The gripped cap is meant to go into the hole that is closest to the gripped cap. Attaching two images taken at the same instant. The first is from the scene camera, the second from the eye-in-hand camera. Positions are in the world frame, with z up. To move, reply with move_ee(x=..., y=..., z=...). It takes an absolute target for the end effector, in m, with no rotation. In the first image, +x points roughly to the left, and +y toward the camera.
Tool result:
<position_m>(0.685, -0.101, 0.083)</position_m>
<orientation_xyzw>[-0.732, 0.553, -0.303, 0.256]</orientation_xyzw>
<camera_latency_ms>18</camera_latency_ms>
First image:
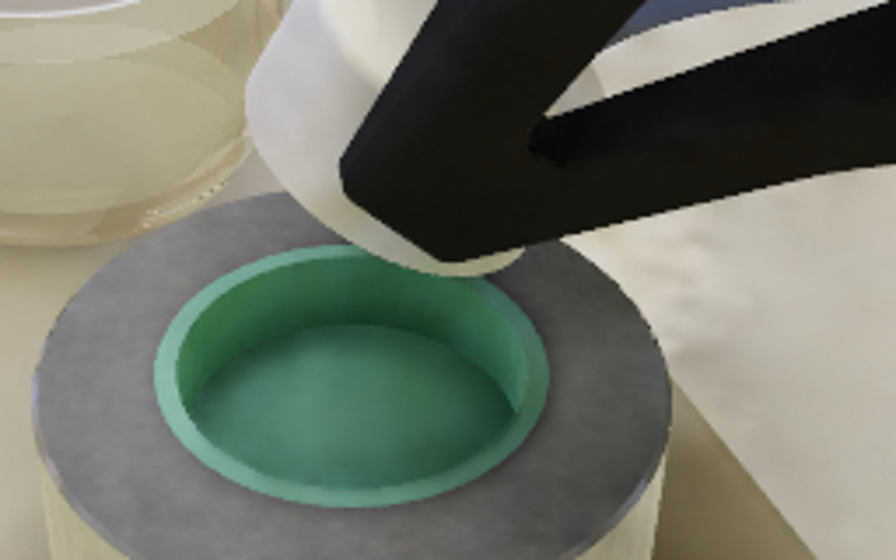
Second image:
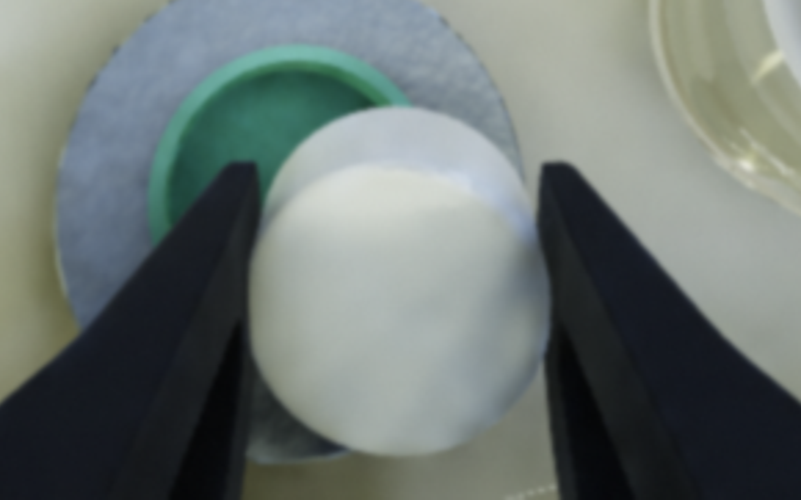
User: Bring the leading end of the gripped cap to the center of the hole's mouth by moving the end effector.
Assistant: move_ee(x=0.688, y=-0.090, z=0.067)
